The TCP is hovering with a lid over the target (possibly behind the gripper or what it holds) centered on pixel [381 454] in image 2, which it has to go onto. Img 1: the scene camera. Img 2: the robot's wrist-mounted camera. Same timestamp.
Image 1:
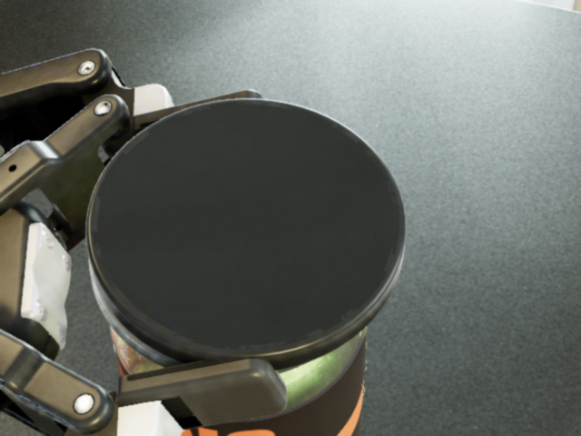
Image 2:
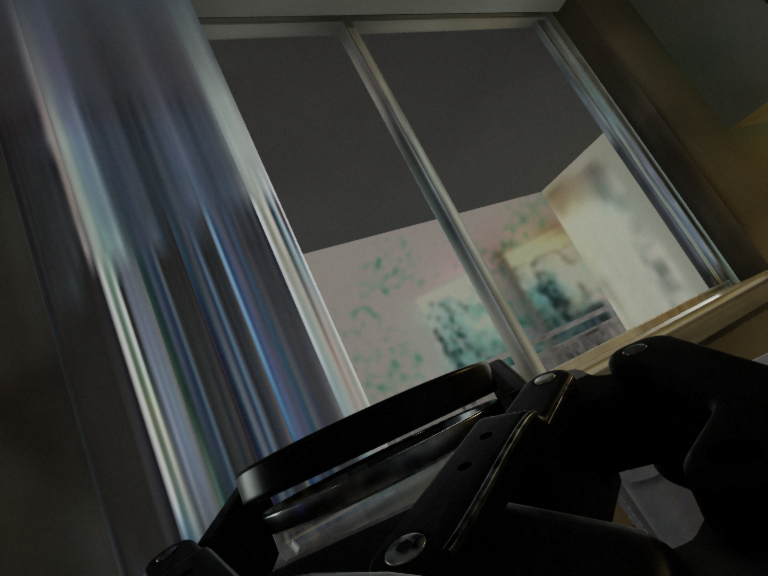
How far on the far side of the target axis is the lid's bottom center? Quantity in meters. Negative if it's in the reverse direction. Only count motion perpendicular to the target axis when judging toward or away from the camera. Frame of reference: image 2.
0.003

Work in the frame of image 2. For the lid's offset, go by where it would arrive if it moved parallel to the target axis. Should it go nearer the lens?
Yes

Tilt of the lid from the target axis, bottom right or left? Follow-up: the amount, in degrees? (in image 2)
left, 1 degree

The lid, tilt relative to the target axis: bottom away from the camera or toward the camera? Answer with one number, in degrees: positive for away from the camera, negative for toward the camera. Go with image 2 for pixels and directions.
-1
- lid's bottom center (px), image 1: (246, 237)
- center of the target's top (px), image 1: (234, 245)
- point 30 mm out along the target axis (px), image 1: (228, 173)
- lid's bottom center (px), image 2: (377, 446)
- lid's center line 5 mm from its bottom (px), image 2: (371, 430)
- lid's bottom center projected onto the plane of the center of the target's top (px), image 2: (381, 453)
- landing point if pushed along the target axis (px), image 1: (247, 243)

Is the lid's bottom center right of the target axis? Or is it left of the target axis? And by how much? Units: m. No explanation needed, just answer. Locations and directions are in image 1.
right, 0.003 m
